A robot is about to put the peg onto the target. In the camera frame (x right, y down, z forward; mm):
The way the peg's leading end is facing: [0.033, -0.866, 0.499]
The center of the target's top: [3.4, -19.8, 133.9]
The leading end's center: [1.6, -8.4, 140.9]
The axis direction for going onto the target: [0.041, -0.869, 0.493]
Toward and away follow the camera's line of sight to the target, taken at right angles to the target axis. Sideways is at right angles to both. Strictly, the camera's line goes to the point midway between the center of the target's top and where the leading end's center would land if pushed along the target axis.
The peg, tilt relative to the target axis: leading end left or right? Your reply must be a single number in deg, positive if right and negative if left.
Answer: 0

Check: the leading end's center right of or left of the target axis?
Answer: left

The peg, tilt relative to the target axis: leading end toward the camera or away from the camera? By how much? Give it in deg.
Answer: 0 degrees

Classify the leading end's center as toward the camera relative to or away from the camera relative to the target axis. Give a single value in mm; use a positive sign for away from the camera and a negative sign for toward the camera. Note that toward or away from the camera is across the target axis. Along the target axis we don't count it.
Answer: +11.7
